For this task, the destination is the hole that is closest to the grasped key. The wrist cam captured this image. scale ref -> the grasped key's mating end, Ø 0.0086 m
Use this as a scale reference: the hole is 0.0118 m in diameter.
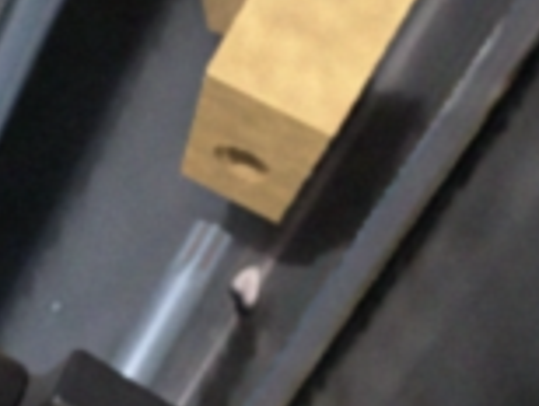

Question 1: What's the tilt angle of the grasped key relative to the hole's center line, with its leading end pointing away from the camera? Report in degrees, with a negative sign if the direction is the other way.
5
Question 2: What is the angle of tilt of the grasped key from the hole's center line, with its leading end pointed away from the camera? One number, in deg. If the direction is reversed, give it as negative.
5
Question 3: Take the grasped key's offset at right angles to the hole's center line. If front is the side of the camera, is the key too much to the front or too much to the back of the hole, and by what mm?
Too much to the front, 3.0 mm.
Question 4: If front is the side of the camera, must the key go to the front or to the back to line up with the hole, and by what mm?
To the back, 3.0 mm.
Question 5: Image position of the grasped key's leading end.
(214, 230)
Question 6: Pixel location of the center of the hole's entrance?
(243, 164)
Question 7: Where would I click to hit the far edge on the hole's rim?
(236, 175)
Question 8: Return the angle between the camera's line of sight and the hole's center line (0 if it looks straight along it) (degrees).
69 deg
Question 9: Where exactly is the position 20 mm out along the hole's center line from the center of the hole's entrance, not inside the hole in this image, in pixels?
(186, 260)
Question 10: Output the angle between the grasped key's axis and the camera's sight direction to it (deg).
68 deg
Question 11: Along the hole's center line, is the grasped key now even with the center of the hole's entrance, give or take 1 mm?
No
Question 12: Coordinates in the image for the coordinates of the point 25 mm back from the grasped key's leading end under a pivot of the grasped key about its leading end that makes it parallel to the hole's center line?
(143, 352)
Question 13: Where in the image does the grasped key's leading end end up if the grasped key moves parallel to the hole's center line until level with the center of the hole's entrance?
(254, 163)
